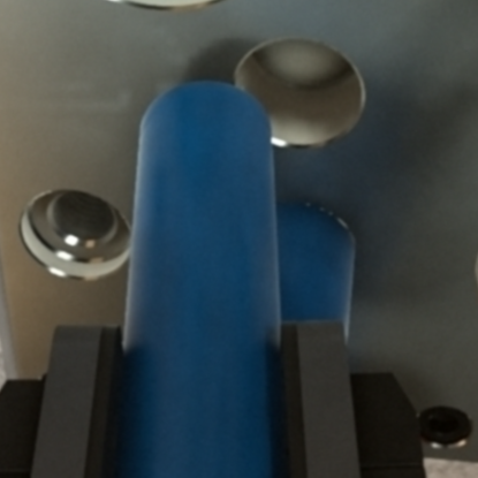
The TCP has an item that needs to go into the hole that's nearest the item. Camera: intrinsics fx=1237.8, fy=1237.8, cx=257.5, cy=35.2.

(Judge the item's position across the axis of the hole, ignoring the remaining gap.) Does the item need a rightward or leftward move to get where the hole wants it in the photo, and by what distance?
Rightward, 11.5 mm

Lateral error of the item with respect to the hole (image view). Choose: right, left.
Left

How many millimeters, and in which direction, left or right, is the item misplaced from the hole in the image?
11.5 mm, left

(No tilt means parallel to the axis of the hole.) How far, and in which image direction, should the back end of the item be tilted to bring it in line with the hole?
9.8° to the left

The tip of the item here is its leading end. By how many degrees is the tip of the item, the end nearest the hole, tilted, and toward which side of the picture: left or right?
9.8° to the left

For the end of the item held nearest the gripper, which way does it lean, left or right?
right

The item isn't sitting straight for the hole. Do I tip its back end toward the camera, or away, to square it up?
Toward
